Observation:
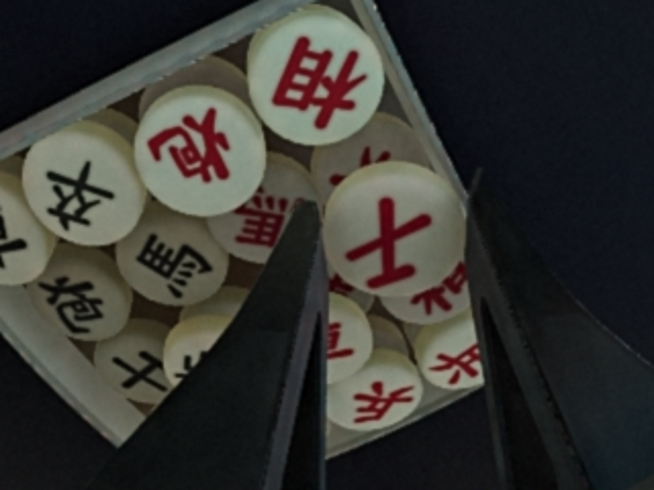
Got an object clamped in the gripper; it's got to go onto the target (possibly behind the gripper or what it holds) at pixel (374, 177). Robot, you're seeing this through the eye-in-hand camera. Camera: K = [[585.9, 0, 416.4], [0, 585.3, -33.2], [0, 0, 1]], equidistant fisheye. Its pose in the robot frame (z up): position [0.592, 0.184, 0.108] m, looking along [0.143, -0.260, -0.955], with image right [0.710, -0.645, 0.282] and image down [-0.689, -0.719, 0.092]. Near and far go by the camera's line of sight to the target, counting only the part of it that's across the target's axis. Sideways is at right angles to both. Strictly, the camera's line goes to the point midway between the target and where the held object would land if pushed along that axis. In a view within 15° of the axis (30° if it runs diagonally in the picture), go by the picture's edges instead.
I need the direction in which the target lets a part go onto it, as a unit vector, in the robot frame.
[0.00, 0.00, -1.00]

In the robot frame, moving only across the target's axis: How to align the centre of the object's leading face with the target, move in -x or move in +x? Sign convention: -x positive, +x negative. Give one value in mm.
-0.7

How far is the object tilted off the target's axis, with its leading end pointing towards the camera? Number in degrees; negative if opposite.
-8

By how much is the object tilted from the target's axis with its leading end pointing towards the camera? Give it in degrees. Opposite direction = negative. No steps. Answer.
-8

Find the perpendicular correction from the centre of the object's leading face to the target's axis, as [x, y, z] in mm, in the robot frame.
[0.7, 0.3, 0.0]

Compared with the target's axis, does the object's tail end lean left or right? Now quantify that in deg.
11° left

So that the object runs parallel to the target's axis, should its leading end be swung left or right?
left
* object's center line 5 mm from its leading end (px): (394, 232)
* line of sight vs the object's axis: 27°
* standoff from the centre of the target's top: 18.6 mm
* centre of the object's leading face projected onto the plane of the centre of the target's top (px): (372, 180)
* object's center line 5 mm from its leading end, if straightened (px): (400, 232)
